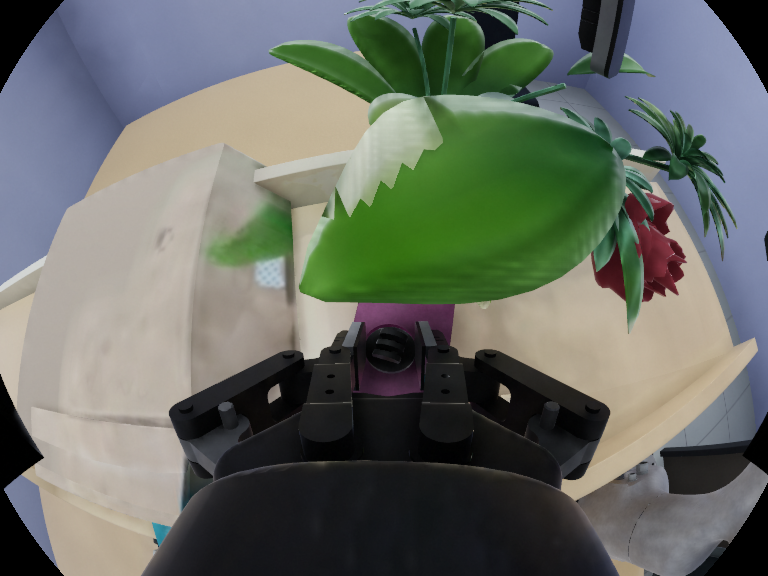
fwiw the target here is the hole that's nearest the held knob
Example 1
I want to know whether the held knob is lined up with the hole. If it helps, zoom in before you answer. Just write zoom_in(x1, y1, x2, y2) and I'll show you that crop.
zoom_in(340, 290, 440, 390)
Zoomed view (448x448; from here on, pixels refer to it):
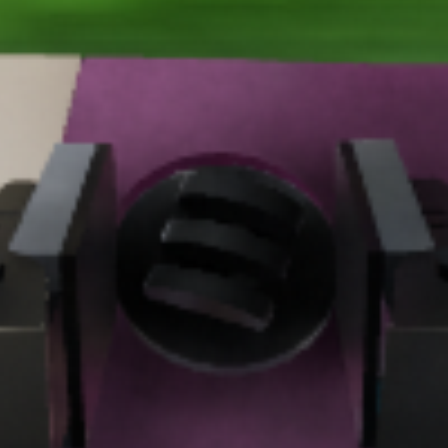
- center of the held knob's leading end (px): [226, 277]
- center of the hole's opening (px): [221, 251]
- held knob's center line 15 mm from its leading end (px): [224, 249]
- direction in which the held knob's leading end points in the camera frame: [0.03, 0.43, 0.90]
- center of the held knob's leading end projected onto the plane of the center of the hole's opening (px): [226, 279]
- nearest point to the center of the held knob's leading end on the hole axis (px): [221, 250]

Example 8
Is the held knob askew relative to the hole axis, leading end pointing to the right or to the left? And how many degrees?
0°

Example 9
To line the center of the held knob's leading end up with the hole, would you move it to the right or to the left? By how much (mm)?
0.6 mm left

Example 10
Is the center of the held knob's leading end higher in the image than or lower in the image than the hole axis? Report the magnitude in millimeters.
3.7 mm lower
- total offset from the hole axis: 3.7 mm
